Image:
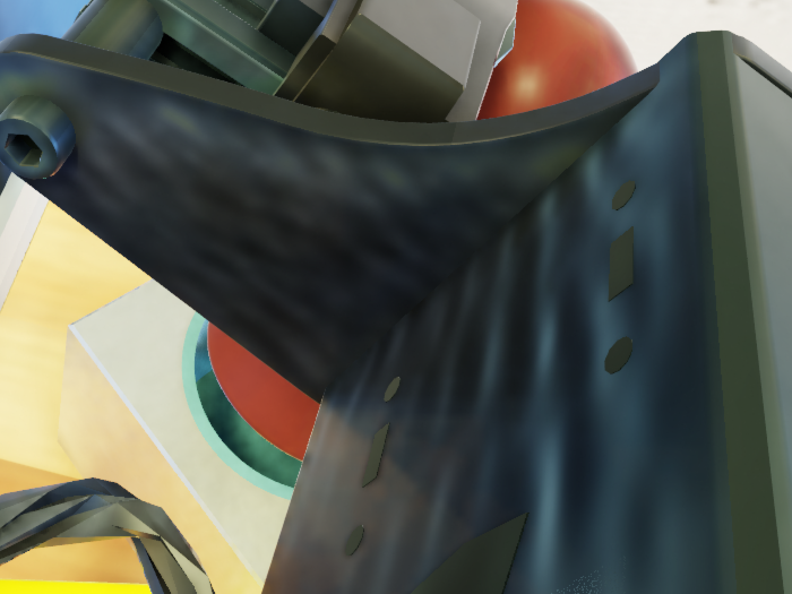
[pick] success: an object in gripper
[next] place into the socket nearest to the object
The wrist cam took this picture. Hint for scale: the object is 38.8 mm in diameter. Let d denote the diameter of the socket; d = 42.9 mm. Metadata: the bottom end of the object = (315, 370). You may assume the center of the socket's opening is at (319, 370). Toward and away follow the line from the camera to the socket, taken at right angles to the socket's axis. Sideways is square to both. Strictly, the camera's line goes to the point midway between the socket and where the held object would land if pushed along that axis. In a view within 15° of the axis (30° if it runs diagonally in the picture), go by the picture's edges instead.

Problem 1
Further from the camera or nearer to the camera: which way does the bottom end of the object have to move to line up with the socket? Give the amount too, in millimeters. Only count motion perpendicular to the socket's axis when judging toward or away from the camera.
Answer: Further, 5.8 mm

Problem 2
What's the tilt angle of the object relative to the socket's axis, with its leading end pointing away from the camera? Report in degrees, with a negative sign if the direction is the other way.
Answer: -20

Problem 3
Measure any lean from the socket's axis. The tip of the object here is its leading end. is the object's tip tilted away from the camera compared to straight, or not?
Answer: no

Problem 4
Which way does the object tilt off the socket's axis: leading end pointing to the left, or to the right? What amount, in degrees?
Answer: Left, 7 degrees

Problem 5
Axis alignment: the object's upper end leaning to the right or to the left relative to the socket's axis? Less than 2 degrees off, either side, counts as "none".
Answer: Right
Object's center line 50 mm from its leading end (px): (491, 147)
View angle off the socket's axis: 29 degrees
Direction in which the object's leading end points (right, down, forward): [-0.48, 0.67, 0.56]
